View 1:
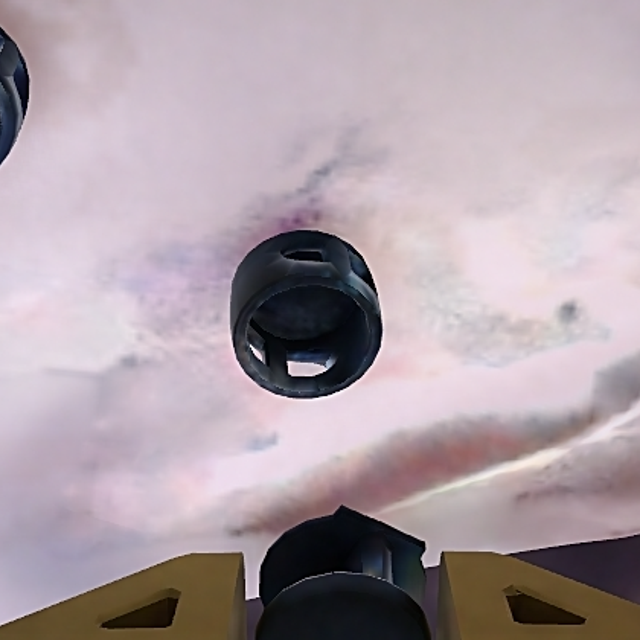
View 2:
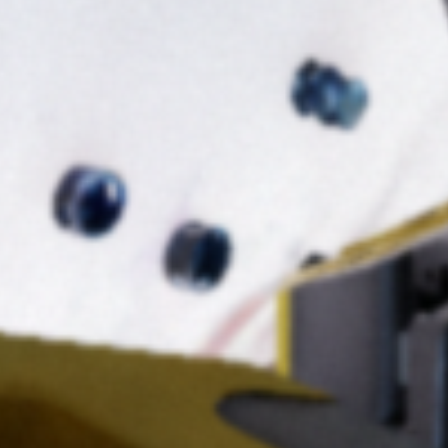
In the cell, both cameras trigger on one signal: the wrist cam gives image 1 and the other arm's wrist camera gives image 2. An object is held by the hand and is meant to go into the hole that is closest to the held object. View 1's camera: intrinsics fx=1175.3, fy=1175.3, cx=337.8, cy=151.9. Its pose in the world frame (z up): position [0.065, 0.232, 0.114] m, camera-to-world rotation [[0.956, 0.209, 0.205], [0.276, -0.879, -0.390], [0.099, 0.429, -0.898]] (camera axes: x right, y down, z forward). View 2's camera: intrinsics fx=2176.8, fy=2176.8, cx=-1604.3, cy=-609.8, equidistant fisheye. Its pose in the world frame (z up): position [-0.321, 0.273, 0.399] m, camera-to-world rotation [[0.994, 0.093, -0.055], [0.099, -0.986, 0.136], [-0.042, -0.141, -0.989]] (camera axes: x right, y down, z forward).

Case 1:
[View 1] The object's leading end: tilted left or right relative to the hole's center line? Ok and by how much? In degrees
Right, 5.2°
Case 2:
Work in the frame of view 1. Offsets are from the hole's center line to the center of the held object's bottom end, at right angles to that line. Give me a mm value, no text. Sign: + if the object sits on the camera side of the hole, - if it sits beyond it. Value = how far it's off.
1.7
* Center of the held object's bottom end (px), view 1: (342, 578)
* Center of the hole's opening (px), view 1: (308, 340)
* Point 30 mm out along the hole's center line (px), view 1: (335, 544)
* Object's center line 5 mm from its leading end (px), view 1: (342, 626)
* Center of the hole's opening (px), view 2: (211, 261)
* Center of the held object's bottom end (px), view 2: (310, 282)
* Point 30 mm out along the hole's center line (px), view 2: (294, 284)
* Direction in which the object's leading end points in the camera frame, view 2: [0.14, 0.15, 0.98]
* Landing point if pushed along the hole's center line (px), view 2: (210, 254)
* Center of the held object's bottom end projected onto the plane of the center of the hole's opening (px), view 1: (308, 326)
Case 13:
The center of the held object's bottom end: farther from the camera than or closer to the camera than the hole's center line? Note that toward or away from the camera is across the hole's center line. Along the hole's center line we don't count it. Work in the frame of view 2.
Closer
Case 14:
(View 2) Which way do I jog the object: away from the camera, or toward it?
away
